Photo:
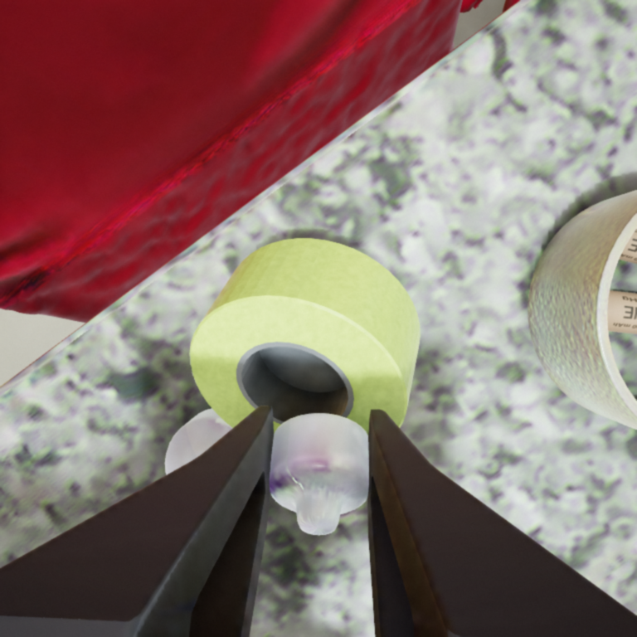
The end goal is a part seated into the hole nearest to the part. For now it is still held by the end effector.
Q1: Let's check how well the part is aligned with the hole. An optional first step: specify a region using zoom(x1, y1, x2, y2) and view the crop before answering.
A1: zoom(150, 287, 500, 637)
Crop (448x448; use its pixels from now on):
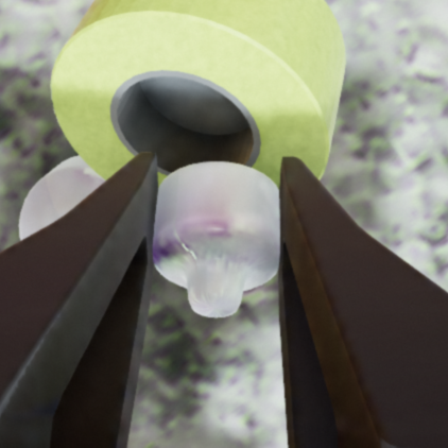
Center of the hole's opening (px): (184, 130)
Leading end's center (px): (219, 197)
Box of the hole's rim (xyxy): [117, 76, 253, 178]
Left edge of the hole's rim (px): (117, 105)
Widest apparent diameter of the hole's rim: 142 px
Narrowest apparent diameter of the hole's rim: 94 px
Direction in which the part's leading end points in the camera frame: [0.04, -0.69, 0.73]
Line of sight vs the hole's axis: 49°
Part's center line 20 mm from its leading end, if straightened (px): (187, 294)
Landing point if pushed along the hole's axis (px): (234, 150)
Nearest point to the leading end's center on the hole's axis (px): (165, 175)
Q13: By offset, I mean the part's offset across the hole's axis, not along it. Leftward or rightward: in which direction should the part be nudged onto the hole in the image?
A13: Leftward
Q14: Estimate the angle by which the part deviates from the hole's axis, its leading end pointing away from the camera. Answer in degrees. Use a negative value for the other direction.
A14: -1
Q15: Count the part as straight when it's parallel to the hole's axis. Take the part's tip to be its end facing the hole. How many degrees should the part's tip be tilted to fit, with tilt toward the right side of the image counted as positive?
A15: 13°
